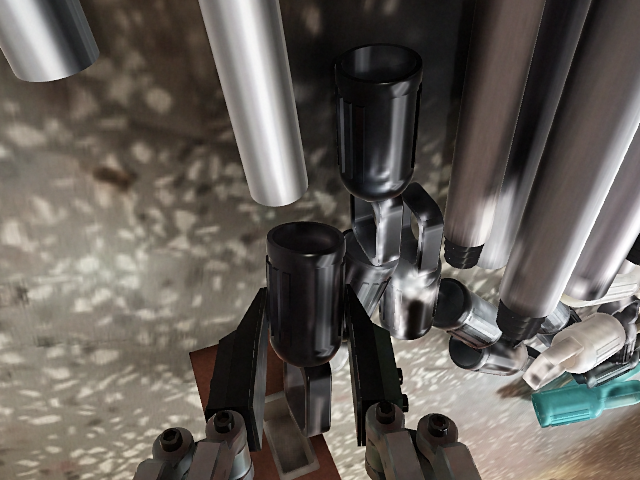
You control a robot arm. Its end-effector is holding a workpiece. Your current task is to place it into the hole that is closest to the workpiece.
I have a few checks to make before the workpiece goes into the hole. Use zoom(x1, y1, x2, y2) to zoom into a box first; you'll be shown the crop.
zoom(120, 130, 470, 480)
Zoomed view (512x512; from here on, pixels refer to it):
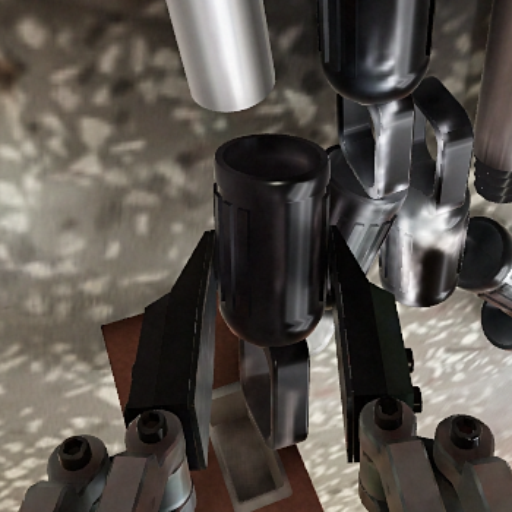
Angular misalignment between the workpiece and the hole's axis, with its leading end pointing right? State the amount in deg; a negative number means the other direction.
-2
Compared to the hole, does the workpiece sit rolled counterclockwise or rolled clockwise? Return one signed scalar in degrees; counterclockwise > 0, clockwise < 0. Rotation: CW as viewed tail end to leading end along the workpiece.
1
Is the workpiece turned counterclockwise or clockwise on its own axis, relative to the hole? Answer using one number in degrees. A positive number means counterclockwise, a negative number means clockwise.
1
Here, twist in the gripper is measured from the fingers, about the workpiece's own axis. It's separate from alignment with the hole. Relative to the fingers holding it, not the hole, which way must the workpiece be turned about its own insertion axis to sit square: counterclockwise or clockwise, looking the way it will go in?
Clockwise
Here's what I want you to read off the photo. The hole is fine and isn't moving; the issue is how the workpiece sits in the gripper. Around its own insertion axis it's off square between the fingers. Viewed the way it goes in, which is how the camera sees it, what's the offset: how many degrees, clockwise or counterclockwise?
21 degrees counterclockwise
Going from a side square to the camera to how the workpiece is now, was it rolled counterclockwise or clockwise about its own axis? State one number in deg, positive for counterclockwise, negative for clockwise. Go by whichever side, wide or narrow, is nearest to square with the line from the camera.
23
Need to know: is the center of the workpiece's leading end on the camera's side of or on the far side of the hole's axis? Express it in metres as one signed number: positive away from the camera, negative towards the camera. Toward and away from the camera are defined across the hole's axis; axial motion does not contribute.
0.0031
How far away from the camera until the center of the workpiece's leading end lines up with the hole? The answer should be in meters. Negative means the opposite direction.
-0.0031
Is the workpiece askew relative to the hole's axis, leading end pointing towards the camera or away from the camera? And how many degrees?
18 degrees towards
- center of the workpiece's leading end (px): (272, 422)
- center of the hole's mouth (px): (243, 442)
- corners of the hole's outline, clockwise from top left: (203, 402), (247, 387), (285, 485), (237, 504)
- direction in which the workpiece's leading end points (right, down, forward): [-0.04, 0.91, 0.42]
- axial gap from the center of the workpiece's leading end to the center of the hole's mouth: 0.0048 m
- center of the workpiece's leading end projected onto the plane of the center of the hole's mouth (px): (272, 430)
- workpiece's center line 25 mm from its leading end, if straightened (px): (272, 374)
